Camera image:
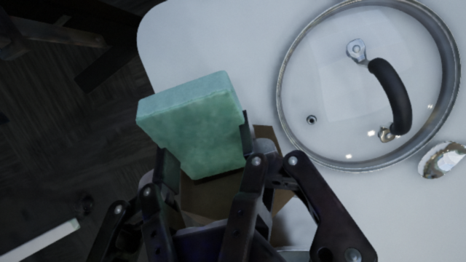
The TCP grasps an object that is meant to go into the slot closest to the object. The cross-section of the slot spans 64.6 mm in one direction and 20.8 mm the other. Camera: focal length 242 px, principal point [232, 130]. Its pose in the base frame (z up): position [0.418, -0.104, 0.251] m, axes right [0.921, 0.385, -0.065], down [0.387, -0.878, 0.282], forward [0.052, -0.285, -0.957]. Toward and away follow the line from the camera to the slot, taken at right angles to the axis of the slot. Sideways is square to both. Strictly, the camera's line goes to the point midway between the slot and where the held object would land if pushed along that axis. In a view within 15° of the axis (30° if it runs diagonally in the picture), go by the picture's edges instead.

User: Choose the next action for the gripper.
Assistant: Turn the object 2° counterclockwise, as seen from its tail end. Shift the object 1.6 mm to the near side. Then guide it straight in.
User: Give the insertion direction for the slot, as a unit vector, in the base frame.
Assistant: [0.58, -0.60, -0.54]
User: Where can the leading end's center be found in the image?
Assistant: [226, 163]
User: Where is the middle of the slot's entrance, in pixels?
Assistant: [228, 165]
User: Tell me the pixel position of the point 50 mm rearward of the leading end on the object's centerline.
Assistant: [201, 127]
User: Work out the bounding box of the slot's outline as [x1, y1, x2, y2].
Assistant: [193, 145, 266, 184]
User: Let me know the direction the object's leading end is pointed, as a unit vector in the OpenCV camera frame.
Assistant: [0.32, 0.59, 0.74]
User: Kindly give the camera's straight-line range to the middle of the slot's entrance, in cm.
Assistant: 20.4 cm
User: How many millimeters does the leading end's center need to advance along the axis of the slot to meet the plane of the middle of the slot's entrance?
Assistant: 0.9 mm
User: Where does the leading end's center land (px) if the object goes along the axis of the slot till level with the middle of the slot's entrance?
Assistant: [227, 164]
